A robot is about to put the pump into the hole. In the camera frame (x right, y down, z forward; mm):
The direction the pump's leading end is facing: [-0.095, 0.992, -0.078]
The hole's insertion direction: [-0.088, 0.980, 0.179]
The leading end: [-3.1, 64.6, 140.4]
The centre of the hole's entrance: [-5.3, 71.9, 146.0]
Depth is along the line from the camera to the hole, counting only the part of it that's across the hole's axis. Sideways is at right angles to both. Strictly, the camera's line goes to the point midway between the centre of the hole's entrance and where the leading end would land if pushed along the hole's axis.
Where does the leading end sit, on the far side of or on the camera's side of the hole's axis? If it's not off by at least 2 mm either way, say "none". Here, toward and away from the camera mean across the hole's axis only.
Camera's side
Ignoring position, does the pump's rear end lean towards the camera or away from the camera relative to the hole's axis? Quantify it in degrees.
15 deg away
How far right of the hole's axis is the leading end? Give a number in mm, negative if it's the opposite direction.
2
